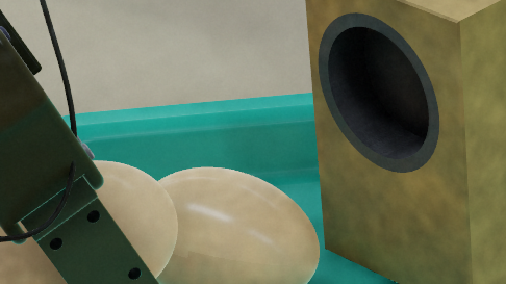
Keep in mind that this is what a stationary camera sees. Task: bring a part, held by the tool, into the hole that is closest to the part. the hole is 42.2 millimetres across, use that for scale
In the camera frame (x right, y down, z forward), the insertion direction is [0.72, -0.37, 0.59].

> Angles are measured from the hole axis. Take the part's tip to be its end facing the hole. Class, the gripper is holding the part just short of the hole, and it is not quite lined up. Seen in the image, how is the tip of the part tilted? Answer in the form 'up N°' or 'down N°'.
down 9°

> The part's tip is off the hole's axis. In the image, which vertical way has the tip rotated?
Down

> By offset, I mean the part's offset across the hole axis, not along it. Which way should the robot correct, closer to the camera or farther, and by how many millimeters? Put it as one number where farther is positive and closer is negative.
-8.6 mm

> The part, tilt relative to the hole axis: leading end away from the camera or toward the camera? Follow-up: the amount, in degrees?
Toward, 19°

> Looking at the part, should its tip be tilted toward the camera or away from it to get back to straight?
away
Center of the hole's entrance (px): [377, 93]
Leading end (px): [173, 208]
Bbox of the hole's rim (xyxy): [328, 27, 428, 158]
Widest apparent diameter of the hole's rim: 142 px
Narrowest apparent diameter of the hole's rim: 86 px
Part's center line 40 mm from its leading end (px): [39, 252]
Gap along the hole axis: 76.6 mm
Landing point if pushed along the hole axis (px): [366, 109]
